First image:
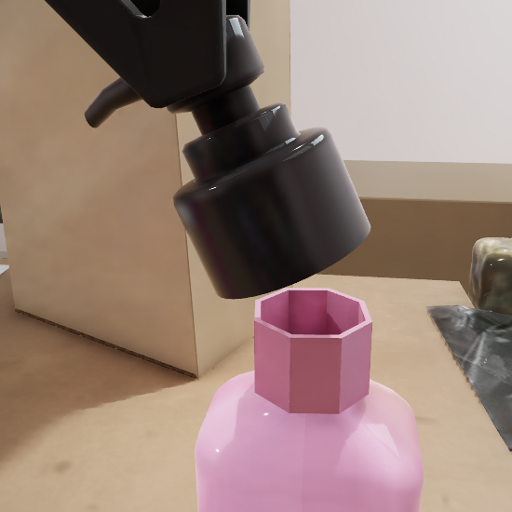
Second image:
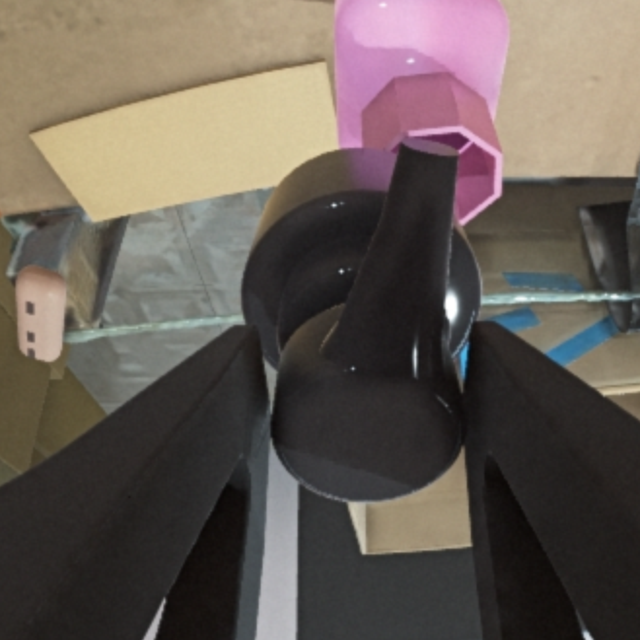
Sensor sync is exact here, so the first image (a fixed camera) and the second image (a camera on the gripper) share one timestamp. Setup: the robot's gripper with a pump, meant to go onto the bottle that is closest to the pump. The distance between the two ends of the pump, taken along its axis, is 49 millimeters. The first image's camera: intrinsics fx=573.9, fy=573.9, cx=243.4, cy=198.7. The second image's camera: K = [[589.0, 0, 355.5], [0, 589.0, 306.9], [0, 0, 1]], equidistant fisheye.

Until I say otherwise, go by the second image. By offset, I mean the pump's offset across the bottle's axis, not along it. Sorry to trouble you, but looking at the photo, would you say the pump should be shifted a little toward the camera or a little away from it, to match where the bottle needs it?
away
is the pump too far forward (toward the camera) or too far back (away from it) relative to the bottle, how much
too far forward, 5.3 mm
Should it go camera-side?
No.
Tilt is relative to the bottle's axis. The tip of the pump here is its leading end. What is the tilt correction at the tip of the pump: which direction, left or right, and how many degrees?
Right, 3°
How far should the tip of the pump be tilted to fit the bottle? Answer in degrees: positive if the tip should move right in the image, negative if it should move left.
+3°
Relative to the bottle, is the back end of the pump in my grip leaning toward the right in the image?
Yes
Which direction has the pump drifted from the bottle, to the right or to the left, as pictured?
It has drifted to the left.
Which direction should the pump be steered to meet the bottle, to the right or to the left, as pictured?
It should be steered to the right.
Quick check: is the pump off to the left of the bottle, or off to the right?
It's off to the left.
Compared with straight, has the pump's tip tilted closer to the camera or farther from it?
Farther from the camera.
